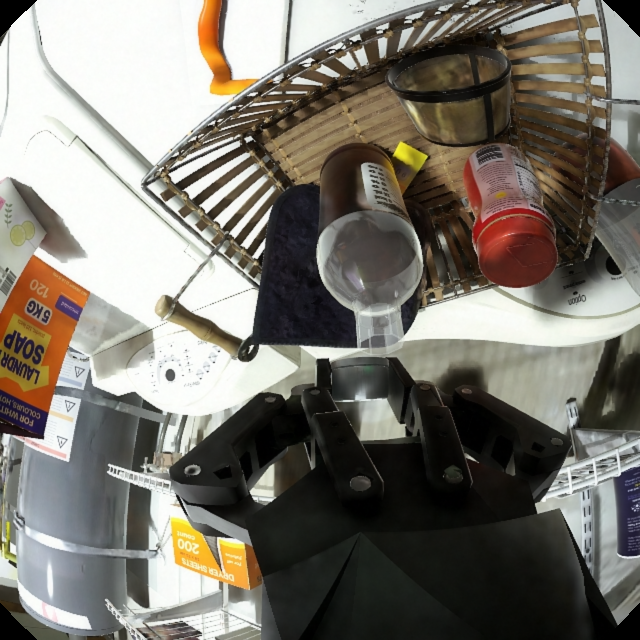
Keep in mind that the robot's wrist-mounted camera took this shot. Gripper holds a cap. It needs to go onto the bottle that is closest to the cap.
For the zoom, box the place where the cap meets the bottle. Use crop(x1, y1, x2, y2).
crop(270, 290, 430, 450)
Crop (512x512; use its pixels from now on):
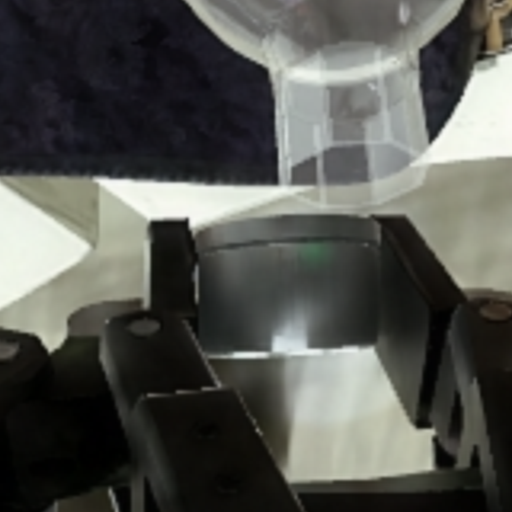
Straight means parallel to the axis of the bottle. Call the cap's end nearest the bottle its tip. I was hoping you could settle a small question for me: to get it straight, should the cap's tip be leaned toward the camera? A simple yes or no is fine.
No
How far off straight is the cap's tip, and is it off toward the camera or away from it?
15°, toward the camera
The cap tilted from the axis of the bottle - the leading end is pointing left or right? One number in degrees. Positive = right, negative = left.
1
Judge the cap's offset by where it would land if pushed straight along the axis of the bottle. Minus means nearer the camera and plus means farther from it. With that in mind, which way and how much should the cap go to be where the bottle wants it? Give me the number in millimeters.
-2.9 mm
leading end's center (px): (286, 230)
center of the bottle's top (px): (354, 176)
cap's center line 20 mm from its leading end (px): (292, 349)
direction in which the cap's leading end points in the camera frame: [-0.03, -0.95, 0.30]
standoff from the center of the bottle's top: 0.0074 m
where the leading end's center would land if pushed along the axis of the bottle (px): (284, 190)
